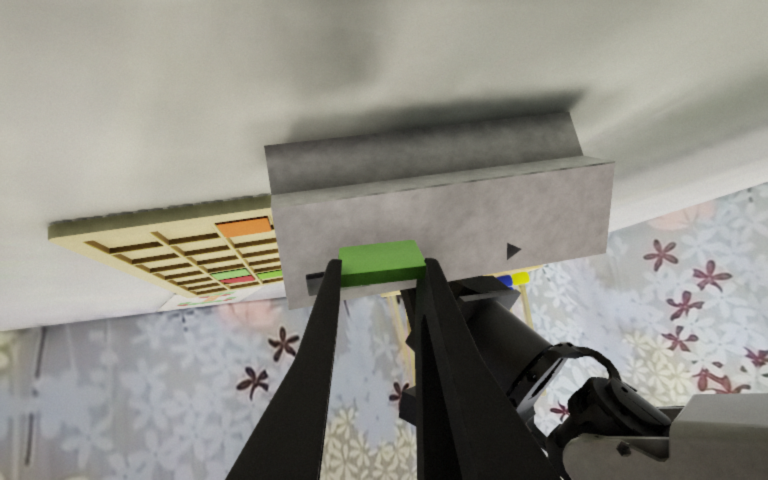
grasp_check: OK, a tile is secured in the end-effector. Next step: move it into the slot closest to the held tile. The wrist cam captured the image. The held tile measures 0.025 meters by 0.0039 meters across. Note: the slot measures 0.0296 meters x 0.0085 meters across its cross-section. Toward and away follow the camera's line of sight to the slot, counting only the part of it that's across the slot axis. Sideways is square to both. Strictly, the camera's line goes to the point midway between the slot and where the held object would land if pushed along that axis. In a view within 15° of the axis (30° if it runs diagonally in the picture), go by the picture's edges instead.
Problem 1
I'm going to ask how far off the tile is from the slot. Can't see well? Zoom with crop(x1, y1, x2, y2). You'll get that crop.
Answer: crop(230, 120, 450, 340)
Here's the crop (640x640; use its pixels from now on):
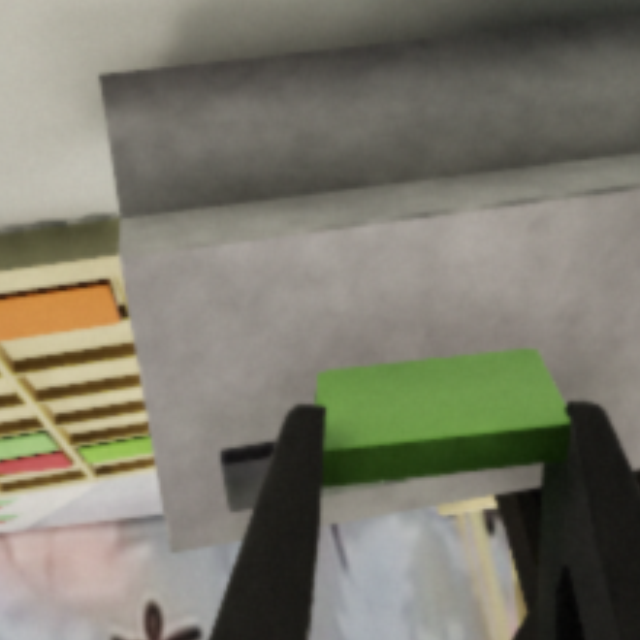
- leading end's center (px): (428, 374)
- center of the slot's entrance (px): (343, 461)
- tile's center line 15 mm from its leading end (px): (438, 419)
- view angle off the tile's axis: 18°
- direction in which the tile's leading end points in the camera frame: [-0.08, -0.29, 0.95]
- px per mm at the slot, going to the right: 8.1
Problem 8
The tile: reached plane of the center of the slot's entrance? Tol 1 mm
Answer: no
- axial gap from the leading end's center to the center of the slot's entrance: 11 mm
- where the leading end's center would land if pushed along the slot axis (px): (408, 344)
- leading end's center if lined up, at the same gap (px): (358, 499)
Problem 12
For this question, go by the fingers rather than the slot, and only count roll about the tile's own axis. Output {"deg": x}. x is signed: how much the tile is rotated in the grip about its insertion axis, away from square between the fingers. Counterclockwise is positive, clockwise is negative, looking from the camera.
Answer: {"deg": 10}
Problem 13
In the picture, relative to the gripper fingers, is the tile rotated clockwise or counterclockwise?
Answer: It's rotated counterclockwise.
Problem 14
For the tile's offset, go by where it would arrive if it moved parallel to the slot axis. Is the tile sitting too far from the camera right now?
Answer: No
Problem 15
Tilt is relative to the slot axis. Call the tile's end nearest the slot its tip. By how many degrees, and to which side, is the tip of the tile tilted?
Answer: 7° to the right
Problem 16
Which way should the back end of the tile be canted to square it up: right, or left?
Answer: It should be canted right.
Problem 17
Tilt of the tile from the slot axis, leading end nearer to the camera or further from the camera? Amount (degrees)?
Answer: 5° further
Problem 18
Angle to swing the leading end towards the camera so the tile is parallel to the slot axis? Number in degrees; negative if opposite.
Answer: +5
